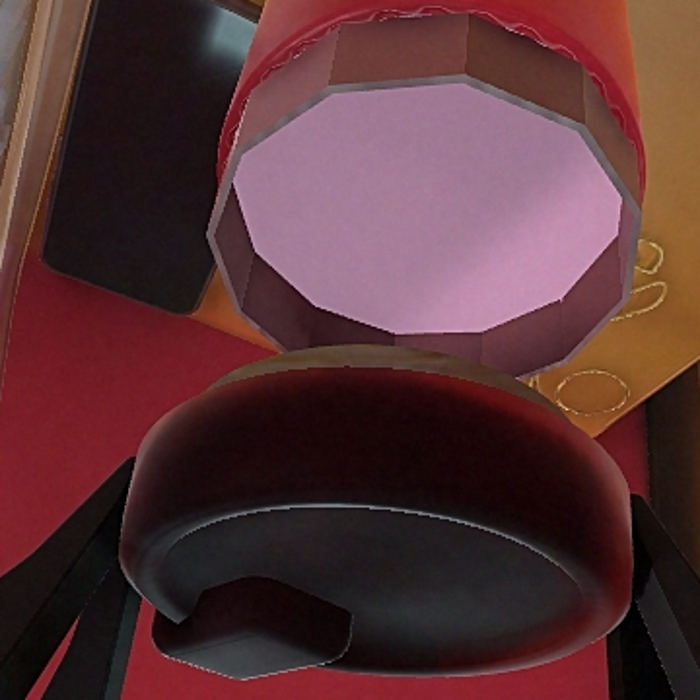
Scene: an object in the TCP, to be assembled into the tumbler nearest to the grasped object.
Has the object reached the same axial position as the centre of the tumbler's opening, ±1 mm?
no

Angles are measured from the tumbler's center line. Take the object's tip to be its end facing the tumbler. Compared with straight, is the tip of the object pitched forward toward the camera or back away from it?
The tip is pitched forward toward the camera.

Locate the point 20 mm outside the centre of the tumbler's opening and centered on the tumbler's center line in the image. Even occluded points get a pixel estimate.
(411, 350)

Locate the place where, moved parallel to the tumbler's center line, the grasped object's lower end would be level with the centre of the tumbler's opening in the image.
(393, 331)

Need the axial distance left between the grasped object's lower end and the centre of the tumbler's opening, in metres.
0.0321

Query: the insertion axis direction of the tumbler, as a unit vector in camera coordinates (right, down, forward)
[0.11, -0.84, 0.53]

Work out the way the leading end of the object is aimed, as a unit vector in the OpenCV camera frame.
[0.11, -0.88, 0.47]

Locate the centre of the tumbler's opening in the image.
(419, 266)

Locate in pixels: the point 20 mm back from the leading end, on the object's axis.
(370, 568)

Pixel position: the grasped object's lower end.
(380, 465)

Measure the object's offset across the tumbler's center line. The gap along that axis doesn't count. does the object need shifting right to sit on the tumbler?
yes

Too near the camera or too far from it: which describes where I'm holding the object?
Too far from it.

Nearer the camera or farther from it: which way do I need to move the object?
Nearer the camera.

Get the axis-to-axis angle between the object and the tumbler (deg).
4
